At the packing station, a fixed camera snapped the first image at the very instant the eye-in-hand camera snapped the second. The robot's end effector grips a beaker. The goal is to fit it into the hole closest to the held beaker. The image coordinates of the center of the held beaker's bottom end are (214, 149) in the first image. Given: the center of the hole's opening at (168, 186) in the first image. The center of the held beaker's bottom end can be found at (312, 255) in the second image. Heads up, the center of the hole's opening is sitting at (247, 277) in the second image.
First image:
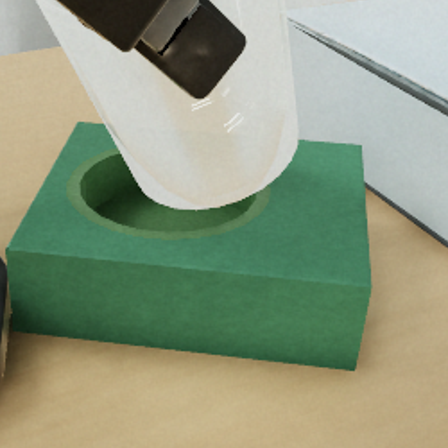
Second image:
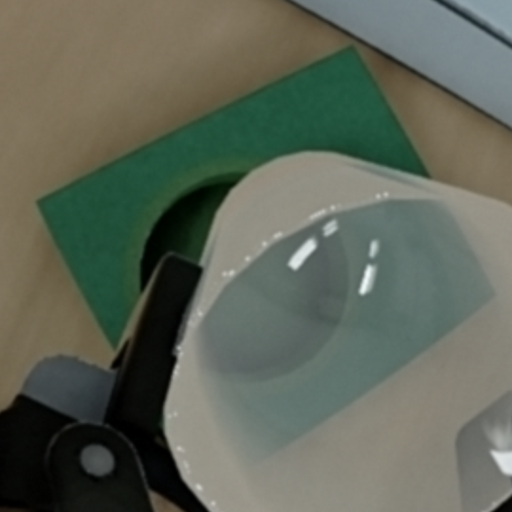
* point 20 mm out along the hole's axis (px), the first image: (169, 136)
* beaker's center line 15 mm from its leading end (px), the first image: (204, 116)
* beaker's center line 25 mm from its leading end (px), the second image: (330, 286)
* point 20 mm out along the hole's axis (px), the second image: (259, 276)
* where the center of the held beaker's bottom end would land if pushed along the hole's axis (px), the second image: (297, 258)
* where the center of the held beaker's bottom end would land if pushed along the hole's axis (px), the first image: (211, 193)
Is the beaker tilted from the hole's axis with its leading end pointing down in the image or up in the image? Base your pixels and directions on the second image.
up
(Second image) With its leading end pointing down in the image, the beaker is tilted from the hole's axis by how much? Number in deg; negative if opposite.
-21
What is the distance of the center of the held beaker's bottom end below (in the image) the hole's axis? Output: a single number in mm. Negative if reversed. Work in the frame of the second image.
-6.3
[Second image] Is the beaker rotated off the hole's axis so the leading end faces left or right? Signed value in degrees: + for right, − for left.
5
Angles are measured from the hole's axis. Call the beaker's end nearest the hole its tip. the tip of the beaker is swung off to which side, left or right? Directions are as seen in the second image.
right
